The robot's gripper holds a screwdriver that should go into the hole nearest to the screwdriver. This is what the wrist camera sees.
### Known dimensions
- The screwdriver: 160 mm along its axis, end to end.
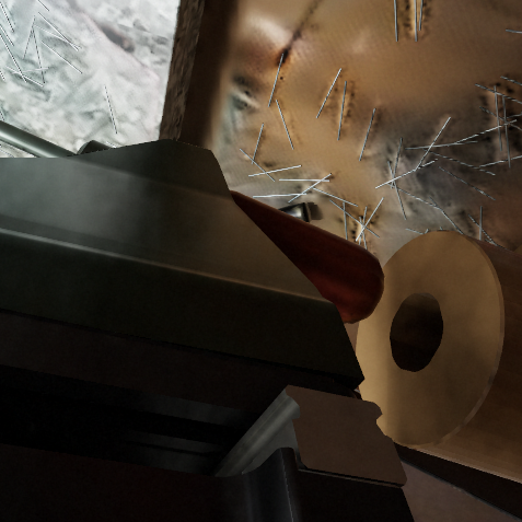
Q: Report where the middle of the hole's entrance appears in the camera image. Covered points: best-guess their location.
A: (414, 330)
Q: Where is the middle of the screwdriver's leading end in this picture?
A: (374, 296)
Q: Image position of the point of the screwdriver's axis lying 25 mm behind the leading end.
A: (282, 255)
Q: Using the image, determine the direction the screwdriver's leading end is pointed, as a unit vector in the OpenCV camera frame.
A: [0.91, 0.40, -0.08]
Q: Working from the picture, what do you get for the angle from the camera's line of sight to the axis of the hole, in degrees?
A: 56
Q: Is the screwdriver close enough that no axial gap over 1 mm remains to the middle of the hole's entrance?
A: No
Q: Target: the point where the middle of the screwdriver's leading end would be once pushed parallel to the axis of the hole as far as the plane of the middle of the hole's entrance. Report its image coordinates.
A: (437, 317)
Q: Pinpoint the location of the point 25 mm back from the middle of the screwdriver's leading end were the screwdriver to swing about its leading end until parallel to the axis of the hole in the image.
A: (283, 265)
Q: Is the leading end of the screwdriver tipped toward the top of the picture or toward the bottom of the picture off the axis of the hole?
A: Down
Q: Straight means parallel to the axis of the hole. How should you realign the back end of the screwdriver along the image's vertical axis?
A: Tilt it down
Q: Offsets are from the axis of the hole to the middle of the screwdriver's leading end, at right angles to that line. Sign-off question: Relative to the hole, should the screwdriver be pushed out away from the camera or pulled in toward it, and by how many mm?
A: Out away from the camera, 7.2 mm
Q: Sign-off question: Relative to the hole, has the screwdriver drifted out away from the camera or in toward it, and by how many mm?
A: In toward the camera, 7.2 mm
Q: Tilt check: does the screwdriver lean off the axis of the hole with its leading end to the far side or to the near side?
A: Near side
